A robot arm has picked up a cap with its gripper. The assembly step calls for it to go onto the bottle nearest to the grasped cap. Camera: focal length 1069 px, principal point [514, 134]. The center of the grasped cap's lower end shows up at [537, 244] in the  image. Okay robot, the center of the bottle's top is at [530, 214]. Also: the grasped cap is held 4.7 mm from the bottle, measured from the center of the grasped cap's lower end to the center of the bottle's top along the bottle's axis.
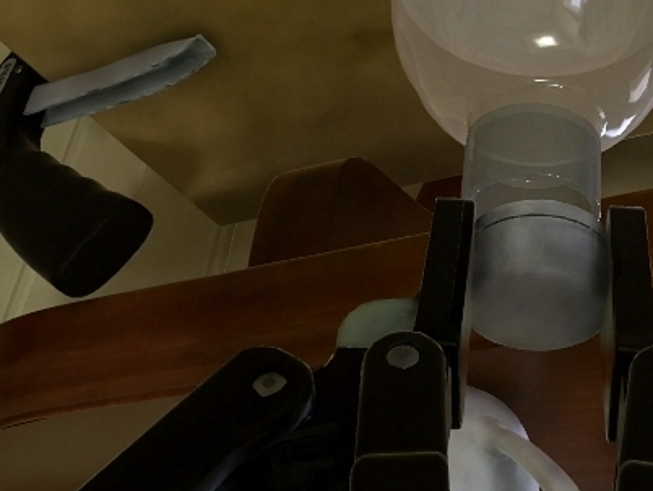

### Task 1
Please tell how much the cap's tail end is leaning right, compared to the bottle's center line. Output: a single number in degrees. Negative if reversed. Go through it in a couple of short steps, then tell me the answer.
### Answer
Leading end at [537, 244]
10 mm back along its center line: [537, 289]
If it were straight, that would be at [535, 292]
The difference has a component of 1.3 px right
At about 5.64 px/mm, that's 1.3 / 5.64 = 0.2 mm
Its tail end leans asin(0.2 / 10) = 1° that way, so its leading end points left
So: 1

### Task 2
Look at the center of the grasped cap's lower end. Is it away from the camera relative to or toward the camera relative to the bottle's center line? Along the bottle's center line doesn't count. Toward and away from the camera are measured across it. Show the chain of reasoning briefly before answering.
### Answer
Leading end at [537, 244], bottle at [530, 214]
Gap along the axis ≈ 4.7 mm
Pushed straight on, it lands at [538, 222]
Its miss has a component of 7.7 px away from the camera
Scale that way ≈ 2.92 px/mm
Offset = 7.7 / 2.92 = 2.6 mm
So: away

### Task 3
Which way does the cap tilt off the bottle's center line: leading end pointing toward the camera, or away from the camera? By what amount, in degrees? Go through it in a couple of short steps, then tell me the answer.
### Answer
If it were straight, the cap would be seen about 59° from end-on
It's seen about 52° from end-on
Its tail end leans 59 - 52 = 7° toward the camera, so its leading end points away from the camera
So: away, 7°

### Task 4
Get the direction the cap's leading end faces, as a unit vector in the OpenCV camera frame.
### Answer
[0.03, -0.73, 0.69]

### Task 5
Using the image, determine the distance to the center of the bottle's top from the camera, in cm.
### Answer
19.8 cm

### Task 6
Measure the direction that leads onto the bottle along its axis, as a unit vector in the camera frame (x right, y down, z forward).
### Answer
[0.05, -0.80, 0.60]
